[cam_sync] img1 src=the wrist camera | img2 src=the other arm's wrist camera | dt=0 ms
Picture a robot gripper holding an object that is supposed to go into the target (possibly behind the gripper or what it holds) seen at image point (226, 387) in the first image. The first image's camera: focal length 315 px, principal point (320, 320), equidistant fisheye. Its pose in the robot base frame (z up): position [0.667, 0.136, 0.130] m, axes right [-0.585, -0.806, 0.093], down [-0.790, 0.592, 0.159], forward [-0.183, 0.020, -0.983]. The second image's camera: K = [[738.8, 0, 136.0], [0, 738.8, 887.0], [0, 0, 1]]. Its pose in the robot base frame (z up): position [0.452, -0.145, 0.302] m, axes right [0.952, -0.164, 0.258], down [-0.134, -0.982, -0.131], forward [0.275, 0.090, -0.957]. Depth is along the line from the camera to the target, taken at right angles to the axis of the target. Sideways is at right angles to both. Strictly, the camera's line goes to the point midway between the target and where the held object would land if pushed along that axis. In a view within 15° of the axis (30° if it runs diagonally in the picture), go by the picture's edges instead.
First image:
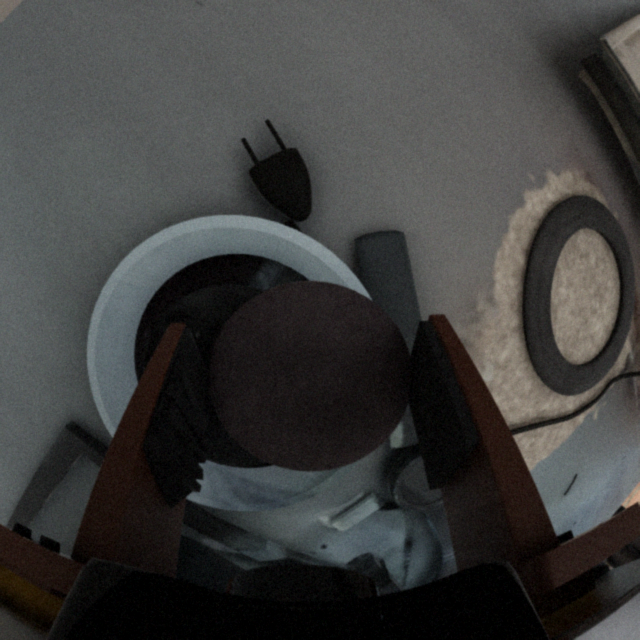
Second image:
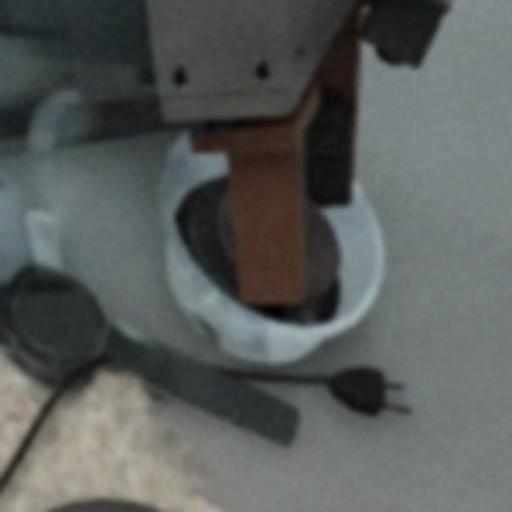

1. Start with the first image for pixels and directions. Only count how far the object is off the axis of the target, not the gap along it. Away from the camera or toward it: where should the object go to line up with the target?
Away from it
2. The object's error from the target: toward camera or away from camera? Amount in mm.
Toward camera, 12.5 mm.
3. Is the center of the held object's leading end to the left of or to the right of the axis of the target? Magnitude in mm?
right, 25.2 mm
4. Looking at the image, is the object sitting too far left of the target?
No
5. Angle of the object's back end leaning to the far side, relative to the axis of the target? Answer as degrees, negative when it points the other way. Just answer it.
+1
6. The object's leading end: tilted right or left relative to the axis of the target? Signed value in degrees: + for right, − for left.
+4
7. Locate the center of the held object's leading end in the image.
(310, 382)
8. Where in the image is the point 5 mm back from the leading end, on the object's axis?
(310, 389)
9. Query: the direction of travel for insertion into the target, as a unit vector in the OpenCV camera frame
[-0.09, -0.16, 0.98]
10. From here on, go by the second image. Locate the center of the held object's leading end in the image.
(277, 244)
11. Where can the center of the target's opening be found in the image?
(277, 223)
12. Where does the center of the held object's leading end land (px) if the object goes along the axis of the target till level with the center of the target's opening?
(265, 271)
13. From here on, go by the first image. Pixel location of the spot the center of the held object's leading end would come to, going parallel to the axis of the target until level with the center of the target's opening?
(307, 368)
